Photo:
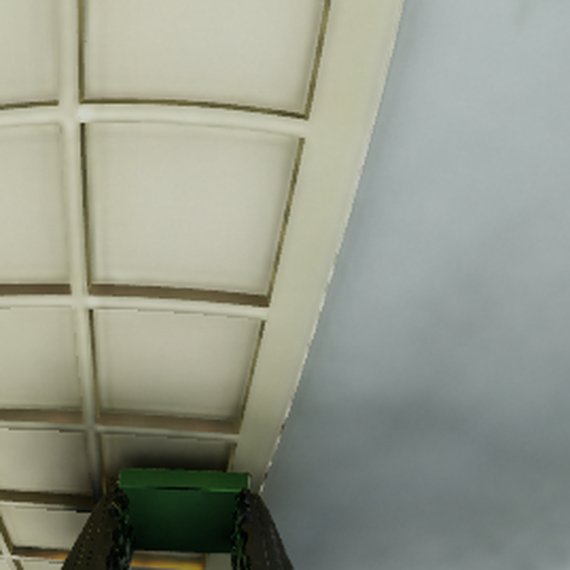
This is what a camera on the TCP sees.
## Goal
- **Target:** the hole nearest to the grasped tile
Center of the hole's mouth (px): [164, 478]
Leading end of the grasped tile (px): [182, 505]
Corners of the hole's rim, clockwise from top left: [96, 431], [237, 442], [219, 516], [104, 508]
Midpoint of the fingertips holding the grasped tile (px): [183, 500]
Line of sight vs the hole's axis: 54.0 degrees
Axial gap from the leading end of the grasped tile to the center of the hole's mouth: 3.3 mm
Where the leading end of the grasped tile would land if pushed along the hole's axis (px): [183, 493]
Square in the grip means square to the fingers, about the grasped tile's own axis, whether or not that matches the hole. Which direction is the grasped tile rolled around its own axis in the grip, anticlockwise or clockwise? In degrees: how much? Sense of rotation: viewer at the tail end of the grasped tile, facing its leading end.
Clockwise, 1.8 degrees
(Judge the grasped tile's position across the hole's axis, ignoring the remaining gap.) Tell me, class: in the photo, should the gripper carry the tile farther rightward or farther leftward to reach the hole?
It should carry it farther leftward.
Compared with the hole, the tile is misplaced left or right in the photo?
Right
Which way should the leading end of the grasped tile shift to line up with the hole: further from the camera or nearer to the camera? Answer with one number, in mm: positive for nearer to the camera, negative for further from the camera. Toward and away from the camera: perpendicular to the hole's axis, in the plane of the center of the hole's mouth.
5.1
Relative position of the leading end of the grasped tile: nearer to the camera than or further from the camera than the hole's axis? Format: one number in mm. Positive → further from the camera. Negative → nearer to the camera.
5.1
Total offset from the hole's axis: 6.7 mm
